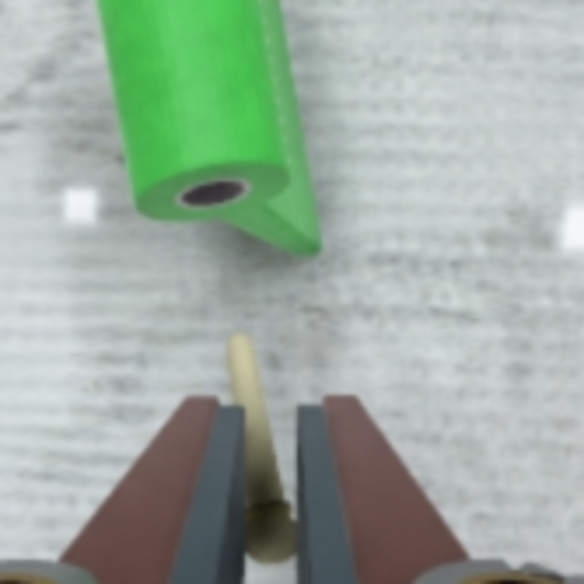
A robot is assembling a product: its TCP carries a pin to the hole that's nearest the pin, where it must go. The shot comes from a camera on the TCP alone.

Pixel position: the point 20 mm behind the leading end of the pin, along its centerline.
[262, 485]
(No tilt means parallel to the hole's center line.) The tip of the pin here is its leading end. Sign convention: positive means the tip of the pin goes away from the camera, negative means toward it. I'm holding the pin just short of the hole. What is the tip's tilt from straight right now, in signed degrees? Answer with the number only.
13
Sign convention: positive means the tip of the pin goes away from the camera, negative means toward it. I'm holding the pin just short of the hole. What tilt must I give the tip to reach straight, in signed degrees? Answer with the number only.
-13
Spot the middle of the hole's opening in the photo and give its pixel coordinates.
[213, 194]
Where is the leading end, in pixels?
[237, 337]
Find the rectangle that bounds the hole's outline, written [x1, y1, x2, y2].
[181, 181, 244, 205]
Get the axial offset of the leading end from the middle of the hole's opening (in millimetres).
17.9
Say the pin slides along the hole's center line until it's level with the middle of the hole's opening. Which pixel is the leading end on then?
[213, 198]
